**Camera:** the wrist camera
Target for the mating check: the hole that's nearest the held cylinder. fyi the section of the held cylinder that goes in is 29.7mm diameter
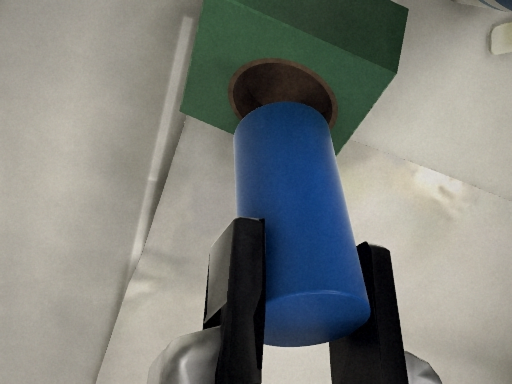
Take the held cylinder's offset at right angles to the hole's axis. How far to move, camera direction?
0.8 mm away from the camera.

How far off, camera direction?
0.8 mm too close to the camera.

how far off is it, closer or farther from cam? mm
closer, 0.8 mm

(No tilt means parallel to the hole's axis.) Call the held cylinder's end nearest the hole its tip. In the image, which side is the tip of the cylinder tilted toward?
Left

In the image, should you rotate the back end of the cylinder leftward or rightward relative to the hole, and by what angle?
Leftward, 19°

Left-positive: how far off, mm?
-3.6 mm

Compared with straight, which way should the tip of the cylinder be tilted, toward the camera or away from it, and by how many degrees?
Toward the camera, 8°

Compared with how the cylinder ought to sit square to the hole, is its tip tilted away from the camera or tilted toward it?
Away from the camera
